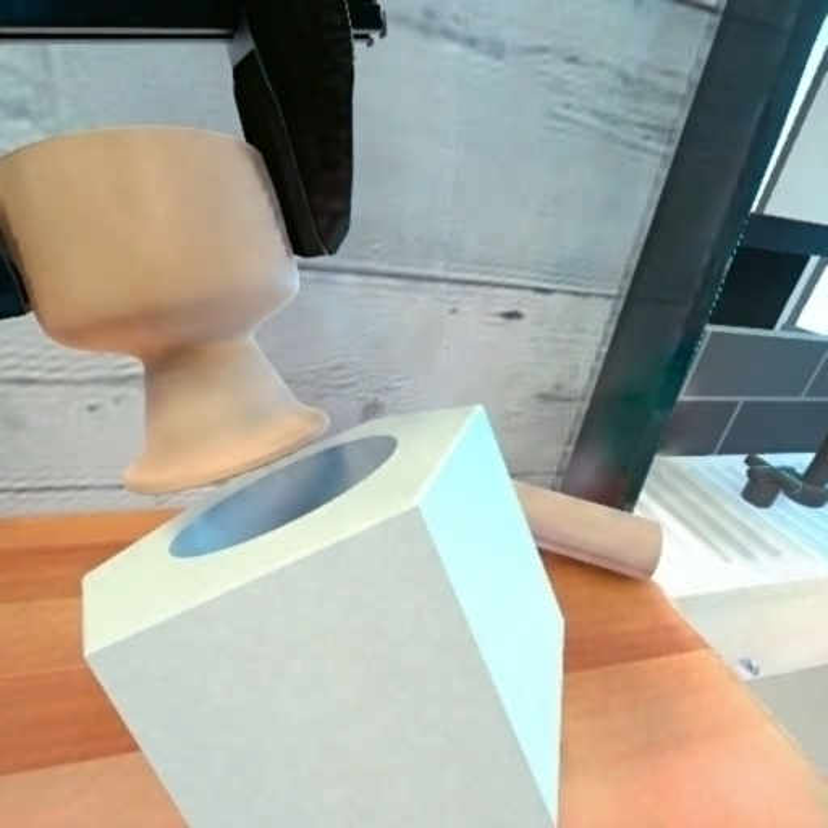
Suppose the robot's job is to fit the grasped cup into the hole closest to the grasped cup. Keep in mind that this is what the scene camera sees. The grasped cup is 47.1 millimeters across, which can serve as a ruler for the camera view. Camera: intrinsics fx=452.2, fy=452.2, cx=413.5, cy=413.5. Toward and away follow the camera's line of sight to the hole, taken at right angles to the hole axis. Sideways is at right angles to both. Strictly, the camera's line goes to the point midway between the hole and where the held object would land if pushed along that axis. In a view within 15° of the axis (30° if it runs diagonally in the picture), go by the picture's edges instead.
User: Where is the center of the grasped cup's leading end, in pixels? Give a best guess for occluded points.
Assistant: [235, 450]

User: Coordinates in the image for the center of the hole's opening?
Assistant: [289, 486]

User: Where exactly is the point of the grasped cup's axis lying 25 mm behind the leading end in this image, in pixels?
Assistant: [196, 337]

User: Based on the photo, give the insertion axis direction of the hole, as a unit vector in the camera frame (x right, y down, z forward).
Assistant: [0.37, 0.91, 0.18]

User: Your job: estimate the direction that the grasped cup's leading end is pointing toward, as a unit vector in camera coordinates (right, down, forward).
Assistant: [0.22, 0.94, 0.25]

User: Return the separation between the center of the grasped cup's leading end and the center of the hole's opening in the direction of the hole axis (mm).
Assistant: 10.6 mm

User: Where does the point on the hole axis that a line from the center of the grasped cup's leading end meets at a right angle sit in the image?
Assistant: [267, 440]

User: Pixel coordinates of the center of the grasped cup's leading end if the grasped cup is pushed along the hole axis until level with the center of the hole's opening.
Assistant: [256, 492]

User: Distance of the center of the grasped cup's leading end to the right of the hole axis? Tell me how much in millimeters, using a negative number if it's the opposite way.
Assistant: -6.7

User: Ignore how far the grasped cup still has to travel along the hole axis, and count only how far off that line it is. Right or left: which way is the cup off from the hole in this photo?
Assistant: It's off to the left.

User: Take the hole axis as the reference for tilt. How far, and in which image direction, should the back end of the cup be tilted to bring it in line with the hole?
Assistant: 7° to the left

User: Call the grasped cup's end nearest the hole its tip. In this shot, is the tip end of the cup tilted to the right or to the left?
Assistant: It's tilted to the left.

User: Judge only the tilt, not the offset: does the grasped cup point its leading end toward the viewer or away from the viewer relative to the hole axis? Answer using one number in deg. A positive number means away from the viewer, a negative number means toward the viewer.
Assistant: 7

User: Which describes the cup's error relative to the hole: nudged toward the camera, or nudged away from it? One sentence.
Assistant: It's nudged away from the camera.

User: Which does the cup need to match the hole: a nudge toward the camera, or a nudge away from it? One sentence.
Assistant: It needs a nudge toward the camera.

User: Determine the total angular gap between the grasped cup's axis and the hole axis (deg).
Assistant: 10°
